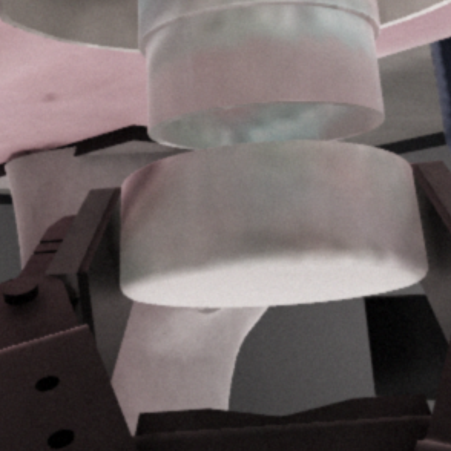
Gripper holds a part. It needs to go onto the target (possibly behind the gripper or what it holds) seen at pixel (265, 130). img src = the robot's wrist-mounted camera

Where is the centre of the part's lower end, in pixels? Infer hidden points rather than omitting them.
(266,184)
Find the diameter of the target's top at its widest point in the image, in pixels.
235 px
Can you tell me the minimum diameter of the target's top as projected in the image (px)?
46 px
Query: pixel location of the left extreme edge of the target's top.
(147,138)
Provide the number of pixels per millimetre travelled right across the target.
5.2
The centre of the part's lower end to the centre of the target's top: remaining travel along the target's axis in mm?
9.6 mm
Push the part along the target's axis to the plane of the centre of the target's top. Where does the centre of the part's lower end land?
(262,134)
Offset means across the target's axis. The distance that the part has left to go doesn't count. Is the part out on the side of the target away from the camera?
Yes
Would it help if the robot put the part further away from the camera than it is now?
No
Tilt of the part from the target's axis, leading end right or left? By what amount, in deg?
0.0 deg
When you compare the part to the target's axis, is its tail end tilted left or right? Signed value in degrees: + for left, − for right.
0.0
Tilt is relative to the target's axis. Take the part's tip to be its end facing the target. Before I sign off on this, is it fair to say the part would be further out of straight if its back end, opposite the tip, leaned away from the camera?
No
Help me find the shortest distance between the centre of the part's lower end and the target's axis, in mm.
4.3 mm
